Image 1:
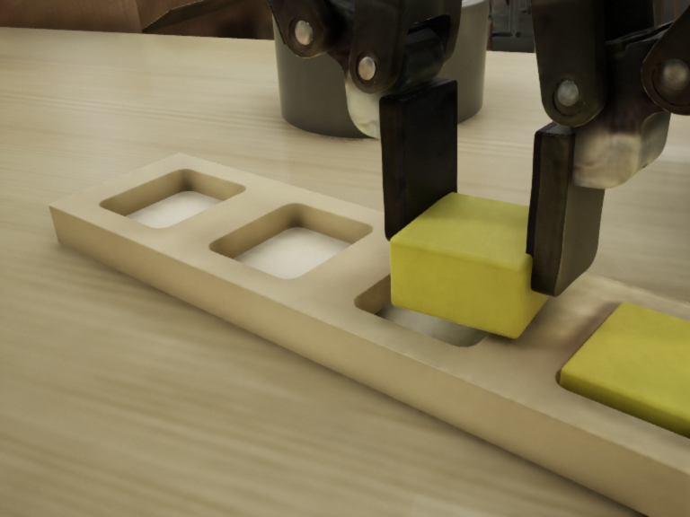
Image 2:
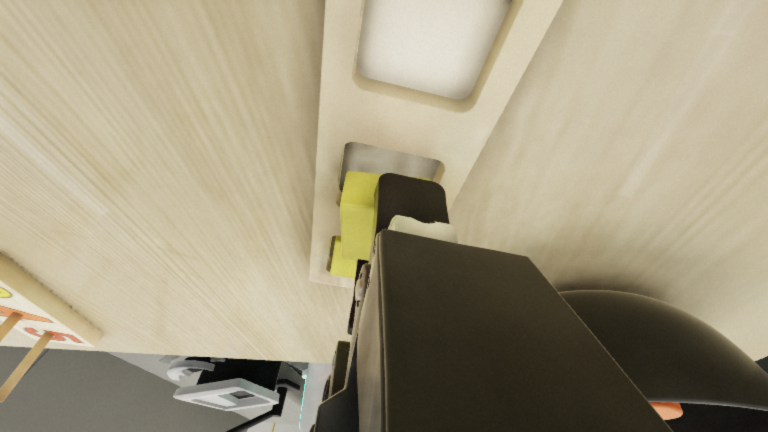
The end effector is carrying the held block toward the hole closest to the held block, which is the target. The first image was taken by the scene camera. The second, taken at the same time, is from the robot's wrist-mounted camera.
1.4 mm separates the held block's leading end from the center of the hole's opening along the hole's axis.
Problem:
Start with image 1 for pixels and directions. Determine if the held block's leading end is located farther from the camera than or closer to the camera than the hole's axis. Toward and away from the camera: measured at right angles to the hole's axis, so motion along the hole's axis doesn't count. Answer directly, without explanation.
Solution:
closer
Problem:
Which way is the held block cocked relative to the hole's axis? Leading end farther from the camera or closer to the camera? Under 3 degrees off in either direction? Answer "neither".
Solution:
neither
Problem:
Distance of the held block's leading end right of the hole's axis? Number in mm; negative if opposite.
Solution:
7
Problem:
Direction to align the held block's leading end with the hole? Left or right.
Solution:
left
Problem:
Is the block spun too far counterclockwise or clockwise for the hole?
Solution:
Counterclockwise
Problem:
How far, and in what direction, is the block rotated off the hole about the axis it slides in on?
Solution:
7.2 degrees counterclockwise
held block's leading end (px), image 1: (478, 292)
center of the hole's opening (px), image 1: (448, 291)
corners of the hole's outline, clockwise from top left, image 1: (346, 303), (432, 243), (548, 279), (469, 351)
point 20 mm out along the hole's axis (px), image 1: (449, 215)
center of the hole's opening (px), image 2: (386, 187)
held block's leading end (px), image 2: (385, 203)
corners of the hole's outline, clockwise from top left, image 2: (343, 139), (448, 162), (420, 224), (334, 207)
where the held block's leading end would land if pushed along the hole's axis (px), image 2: (386, 201)
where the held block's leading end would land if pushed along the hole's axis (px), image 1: (478, 297)
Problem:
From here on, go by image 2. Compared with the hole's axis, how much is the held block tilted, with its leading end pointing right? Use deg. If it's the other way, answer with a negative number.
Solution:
-1.3
